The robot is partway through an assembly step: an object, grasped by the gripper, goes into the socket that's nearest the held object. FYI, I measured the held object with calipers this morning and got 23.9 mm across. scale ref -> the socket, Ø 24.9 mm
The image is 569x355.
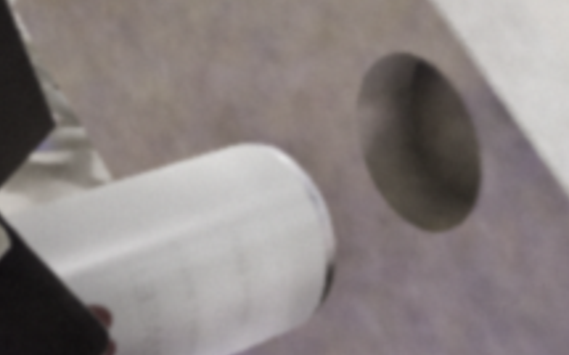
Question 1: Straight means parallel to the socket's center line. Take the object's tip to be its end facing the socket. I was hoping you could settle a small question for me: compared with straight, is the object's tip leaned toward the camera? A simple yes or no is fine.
No
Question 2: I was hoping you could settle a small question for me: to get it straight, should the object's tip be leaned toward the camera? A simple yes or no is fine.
Yes
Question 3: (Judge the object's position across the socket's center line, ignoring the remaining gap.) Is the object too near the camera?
No
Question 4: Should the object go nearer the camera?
Yes
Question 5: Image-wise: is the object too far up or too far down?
Too far down
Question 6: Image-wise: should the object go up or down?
Up
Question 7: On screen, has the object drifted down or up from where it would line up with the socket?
Down
